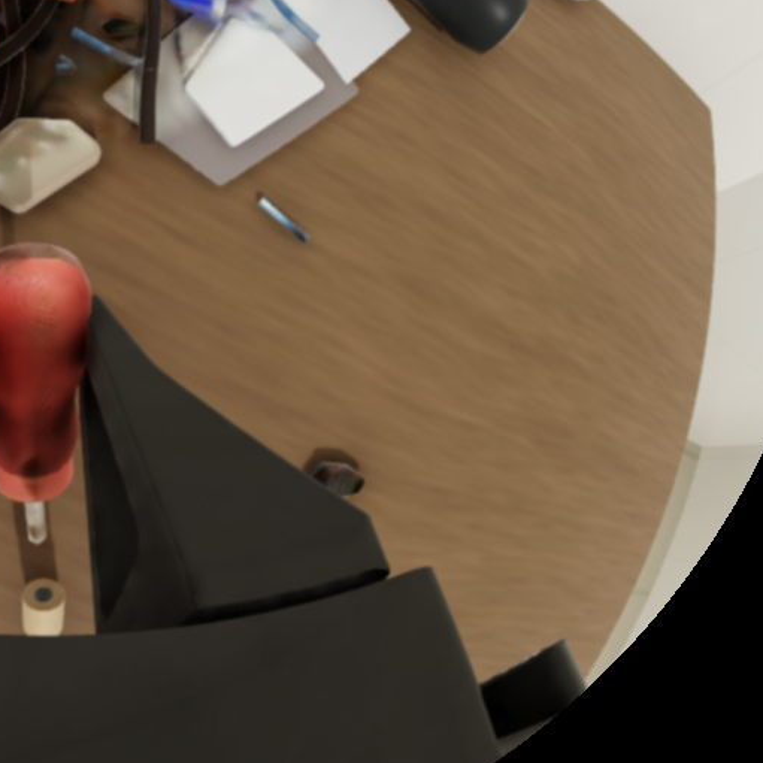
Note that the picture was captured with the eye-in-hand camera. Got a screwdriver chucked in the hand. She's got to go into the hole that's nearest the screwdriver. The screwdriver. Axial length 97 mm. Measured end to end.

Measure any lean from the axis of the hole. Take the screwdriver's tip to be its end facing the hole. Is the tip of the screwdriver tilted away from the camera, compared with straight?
Yes
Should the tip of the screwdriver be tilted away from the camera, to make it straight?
No
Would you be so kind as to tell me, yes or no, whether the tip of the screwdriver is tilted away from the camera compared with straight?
Yes
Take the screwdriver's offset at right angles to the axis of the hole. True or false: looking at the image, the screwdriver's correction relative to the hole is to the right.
True
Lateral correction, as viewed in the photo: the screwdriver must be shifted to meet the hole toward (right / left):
Right
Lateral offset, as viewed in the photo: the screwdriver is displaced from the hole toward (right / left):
Left
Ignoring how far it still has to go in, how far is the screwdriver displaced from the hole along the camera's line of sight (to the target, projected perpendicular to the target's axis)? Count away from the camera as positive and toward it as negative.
+5 mm
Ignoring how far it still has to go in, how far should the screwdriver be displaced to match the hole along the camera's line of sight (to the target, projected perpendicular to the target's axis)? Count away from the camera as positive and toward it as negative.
-5 mm
